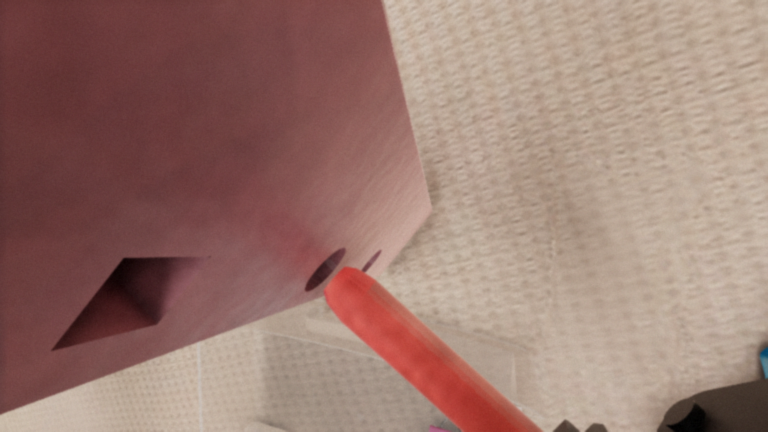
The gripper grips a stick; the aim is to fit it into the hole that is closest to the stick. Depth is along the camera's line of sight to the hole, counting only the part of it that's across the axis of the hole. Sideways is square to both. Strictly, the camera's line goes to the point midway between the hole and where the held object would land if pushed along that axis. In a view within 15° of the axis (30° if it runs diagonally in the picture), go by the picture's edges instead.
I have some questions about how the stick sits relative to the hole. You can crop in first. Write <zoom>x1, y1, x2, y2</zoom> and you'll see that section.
<zoom>220, 162, 490, 432</zoom>
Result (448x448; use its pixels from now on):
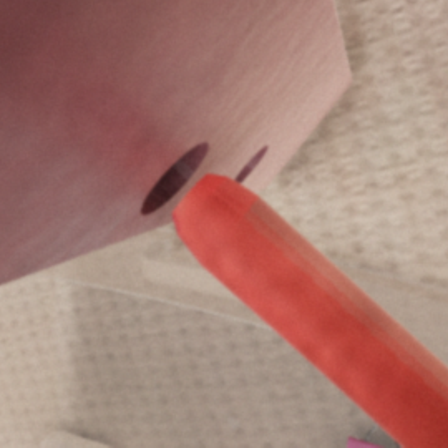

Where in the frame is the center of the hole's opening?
(176, 178)

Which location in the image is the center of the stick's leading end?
(190, 192)

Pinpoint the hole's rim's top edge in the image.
(208, 143)

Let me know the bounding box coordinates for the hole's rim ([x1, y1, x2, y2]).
[140, 142, 208, 215]

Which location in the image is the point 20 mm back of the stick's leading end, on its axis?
(277, 274)

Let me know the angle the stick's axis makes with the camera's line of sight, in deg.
85.2

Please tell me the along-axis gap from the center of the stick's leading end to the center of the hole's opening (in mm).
2.7

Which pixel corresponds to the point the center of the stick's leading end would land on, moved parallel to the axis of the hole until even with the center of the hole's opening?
(179, 182)

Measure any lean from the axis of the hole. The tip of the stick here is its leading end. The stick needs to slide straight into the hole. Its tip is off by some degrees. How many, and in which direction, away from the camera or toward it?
6.9 degrees, toward the camera.

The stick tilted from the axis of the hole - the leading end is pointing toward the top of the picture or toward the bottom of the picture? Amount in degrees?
0.6° up

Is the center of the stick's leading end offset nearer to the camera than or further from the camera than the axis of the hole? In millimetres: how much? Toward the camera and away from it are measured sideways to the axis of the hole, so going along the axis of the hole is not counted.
3.5 mm further
